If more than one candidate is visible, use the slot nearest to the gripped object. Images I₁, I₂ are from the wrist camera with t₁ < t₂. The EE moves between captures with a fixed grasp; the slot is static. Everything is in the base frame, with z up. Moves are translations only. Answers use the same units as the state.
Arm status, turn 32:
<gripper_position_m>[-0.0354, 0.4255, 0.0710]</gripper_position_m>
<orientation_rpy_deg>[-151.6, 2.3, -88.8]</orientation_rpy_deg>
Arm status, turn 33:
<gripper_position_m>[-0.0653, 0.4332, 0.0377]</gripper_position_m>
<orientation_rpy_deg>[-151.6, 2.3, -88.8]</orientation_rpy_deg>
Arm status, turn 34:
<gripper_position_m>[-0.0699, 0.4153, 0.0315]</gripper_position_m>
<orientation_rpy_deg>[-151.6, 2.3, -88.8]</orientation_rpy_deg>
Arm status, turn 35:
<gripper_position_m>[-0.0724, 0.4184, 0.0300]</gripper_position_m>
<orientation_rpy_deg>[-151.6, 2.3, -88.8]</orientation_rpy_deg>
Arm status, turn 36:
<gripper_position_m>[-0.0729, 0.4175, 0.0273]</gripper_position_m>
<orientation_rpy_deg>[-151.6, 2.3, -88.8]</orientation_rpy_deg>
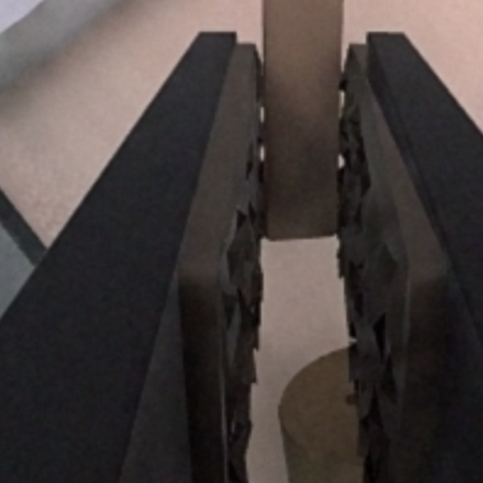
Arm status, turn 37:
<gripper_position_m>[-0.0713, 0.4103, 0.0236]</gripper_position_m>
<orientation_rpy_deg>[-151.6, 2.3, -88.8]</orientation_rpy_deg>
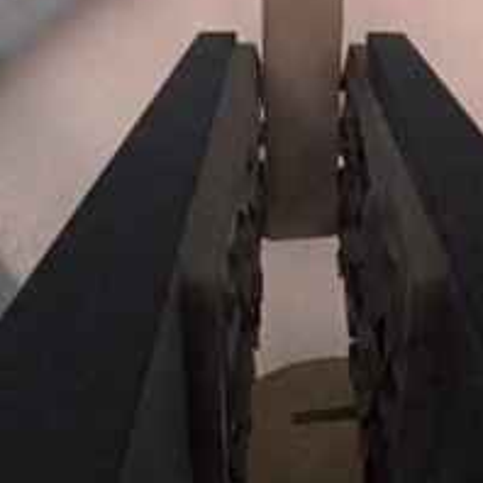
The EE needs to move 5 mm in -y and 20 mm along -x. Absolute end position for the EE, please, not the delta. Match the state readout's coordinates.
[-0.0913, 0.4053, 0.0236]
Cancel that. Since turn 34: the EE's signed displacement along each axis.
[-0.0014, -0.0050, -0.0079]
